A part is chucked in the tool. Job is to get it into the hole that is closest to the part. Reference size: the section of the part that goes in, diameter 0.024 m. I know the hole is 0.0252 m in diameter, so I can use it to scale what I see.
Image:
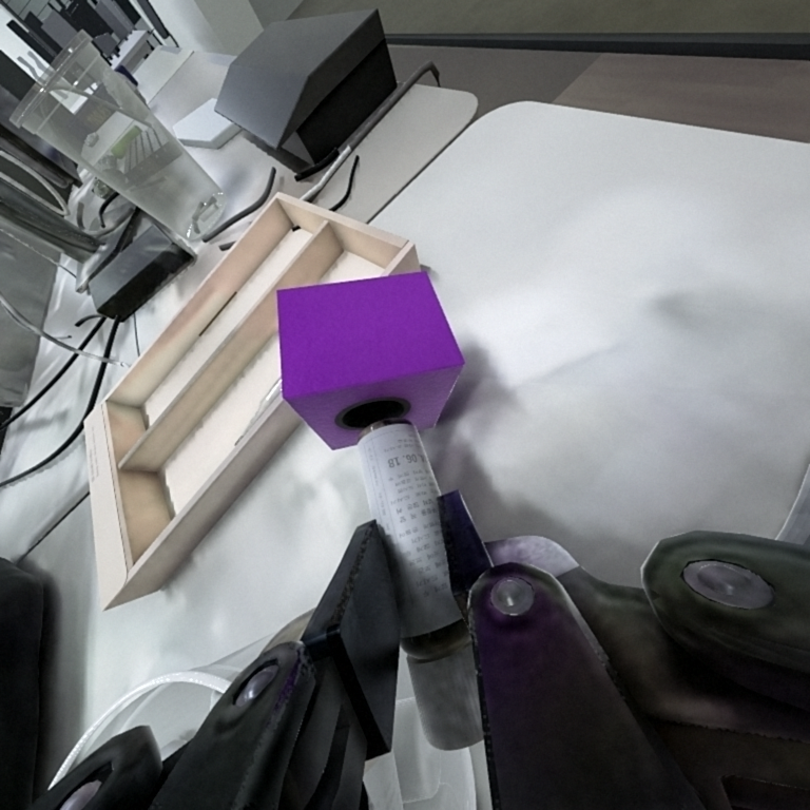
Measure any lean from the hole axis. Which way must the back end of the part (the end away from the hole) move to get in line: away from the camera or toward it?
Away from the camera
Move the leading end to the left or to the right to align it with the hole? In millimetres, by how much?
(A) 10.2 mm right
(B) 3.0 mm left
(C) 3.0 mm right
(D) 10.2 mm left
B
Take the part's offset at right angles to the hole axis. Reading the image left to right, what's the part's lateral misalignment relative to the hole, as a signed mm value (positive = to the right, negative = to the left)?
+3.0 mm
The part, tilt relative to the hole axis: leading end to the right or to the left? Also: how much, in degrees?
3° left
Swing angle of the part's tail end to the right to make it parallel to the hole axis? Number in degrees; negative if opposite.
-3
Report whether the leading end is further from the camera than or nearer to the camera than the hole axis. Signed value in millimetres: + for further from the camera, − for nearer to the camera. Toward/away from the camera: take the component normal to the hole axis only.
+1.5
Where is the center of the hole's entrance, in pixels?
(374, 415)
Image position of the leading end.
(385, 432)
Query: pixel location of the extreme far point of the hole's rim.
(376, 425)
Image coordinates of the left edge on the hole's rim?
(342, 422)
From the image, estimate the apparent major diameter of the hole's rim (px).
64
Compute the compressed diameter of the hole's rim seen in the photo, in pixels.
24
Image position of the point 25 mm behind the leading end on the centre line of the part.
(403, 495)
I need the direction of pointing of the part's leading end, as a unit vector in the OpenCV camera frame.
[-0.29, -0.80, 0.53]
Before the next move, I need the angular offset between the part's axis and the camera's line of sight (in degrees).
63
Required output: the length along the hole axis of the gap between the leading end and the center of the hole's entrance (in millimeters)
7.6
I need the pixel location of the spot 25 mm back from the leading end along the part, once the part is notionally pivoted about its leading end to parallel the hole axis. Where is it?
(400, 497)
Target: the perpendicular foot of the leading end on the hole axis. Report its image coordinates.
(378, 433)
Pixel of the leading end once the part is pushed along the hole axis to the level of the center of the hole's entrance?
(381, 415)
